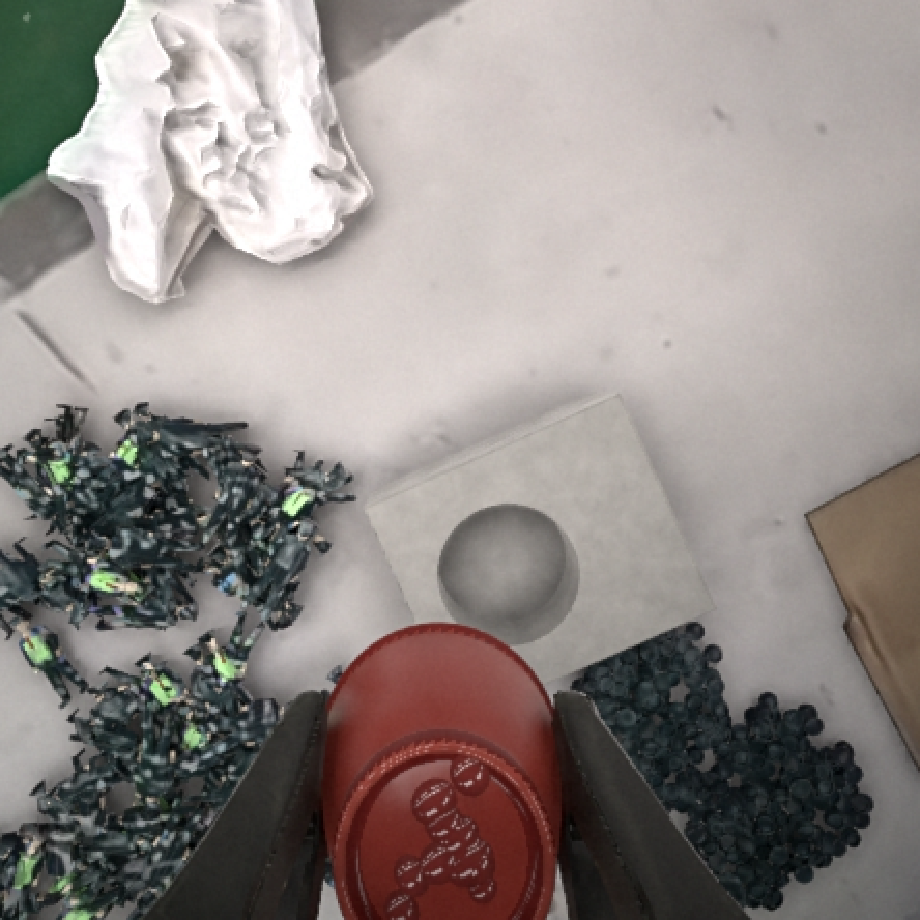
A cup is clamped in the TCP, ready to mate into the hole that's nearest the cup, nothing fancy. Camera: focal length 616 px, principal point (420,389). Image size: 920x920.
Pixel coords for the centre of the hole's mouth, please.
(508,574)

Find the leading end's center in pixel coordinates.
(439,748)

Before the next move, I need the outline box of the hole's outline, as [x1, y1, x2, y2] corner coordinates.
[437, 504, 579, 645]

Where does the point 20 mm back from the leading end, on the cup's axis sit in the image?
(442,809)

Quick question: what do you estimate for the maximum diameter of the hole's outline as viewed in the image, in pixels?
142

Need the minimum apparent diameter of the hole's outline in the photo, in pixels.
141

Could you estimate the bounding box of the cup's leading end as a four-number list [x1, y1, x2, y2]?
[319, 621, 560, 884]

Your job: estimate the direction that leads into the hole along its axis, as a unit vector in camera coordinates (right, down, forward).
[0.01, 0.00, 1.00]

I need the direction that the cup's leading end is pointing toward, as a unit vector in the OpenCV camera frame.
[0.01, 0.18, 0.98]

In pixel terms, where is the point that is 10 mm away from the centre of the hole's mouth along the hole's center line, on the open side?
(512,585)

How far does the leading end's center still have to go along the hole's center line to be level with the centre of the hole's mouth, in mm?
86.7 mm

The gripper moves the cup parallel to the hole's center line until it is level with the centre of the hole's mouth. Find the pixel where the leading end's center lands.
(434,580)

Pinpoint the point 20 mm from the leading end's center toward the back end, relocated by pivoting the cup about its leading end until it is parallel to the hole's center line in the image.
(442,840)

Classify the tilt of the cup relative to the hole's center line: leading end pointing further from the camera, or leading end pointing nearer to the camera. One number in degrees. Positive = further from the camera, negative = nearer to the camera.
10

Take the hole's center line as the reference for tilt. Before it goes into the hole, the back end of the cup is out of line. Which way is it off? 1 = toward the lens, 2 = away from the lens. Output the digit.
1
